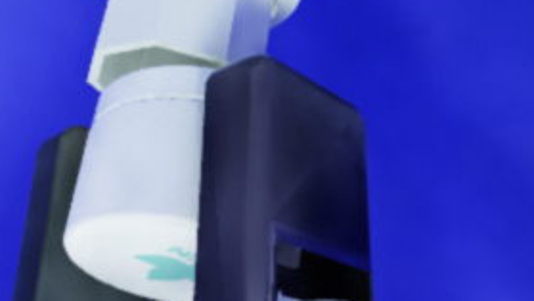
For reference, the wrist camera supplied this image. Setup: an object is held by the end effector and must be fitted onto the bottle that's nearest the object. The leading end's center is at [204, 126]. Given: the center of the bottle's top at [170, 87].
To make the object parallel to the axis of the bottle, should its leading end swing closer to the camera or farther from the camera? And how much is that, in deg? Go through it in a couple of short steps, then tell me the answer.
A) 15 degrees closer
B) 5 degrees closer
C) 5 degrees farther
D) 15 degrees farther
Leading end at [204, 126]
20 mm back along its center line: [181, 265]
If it were straight, that would be at [177, 268]
The difference has a component of 3.5 px closer to the camera
At about 2.03 px/mm, that's 3.5 / 2.03 = 1.7 mm
Its rear end leans asin(1.7 / 20) = 5° that way, so its leading end points farther from the camera
Final answer: B

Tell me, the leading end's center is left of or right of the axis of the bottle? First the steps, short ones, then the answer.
Leading end at [204, 126], bottle at [170, 87]
Gap along the axis ≈ 4.1 mm
Pushed straight on, it lands at [208, 99]
Its miss has a component of 39.9 px right
Scale that way ≈ 7.13 px/mm
Offset = 39.9 / 7.13 = 5.6 mm
Final answer: Right

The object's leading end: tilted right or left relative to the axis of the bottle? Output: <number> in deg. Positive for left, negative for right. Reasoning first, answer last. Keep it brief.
Leading end at [204, 126]
20 mm back along its center line: [181, 265]
If it were straight, that would be at [177, 268]
The difference has a component of 2.2 px right
At about 8.06 px/mm, that's 2.2 / 8.06 = 0.3 mm
Its rear end leans asin(0.3 / 20) = 1° that way, so its leading end points left
Final answer: 1

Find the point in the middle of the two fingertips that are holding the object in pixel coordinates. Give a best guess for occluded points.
[190, 120]

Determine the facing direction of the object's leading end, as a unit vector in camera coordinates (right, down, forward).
[0.17, -0.82, 0.54]

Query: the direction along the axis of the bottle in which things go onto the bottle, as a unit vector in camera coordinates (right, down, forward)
[0.19, -0.86, 0.47]
